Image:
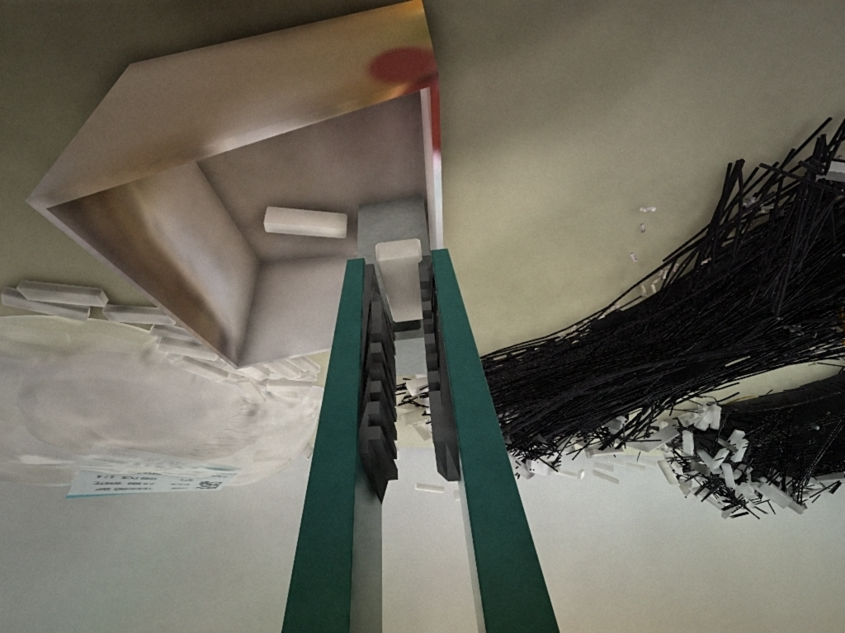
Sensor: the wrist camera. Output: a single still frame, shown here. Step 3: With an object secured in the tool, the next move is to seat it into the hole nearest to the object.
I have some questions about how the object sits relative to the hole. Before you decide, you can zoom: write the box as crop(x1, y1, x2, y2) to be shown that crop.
crop(350, 220, 500, 370)
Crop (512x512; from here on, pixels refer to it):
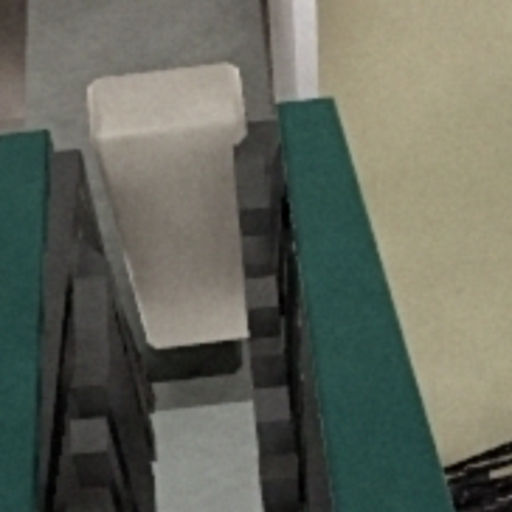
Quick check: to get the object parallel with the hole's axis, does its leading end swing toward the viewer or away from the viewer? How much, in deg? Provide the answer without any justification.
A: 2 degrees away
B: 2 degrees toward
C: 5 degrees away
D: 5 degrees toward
D
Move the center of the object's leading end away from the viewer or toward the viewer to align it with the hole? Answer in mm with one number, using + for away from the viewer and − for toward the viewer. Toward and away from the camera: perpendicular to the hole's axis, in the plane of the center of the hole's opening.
2.1
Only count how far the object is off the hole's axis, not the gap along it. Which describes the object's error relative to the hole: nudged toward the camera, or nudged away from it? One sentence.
It's nudged toward the camera.
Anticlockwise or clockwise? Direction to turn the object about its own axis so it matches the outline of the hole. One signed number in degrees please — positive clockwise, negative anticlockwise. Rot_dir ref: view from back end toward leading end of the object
1
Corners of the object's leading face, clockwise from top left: [145, 298], [259, 284], [266, 338], [150, 353]
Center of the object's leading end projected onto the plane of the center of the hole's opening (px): [214, 359]
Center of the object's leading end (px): [205, 318]
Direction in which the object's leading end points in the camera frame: [0.05, 0.45, 0.89]
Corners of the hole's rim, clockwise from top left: [117, 324], [238, 310], [244, 372], [119, 387]
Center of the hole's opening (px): [179, 348]
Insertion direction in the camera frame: [0.08, 0.53, 0.84]
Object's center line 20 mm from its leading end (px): [183, 196]
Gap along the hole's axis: 7.4 mm
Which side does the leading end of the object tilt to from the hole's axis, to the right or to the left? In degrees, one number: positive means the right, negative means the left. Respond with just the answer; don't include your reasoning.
-1
